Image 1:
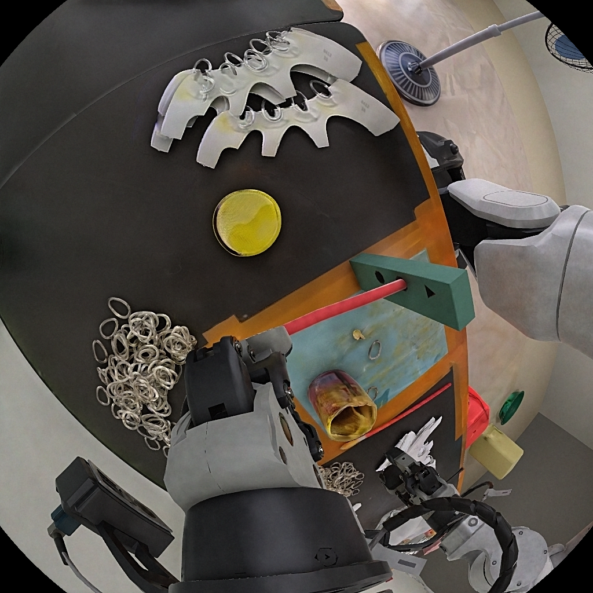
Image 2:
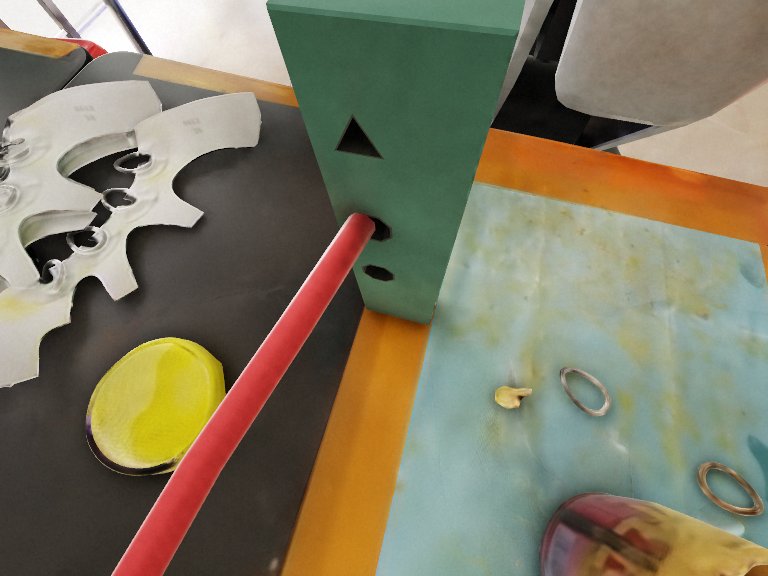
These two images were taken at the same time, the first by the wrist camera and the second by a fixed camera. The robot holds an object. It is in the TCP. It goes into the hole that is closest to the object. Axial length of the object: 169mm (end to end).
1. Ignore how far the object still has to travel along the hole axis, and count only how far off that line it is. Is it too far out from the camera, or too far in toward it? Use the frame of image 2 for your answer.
Too far in toward the camera, 4 mm.
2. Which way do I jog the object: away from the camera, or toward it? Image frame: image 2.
away
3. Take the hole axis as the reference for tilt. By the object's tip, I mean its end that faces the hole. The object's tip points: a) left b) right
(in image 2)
b
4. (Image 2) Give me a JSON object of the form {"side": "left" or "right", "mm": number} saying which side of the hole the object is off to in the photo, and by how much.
{"side": "left", "mm": 3}
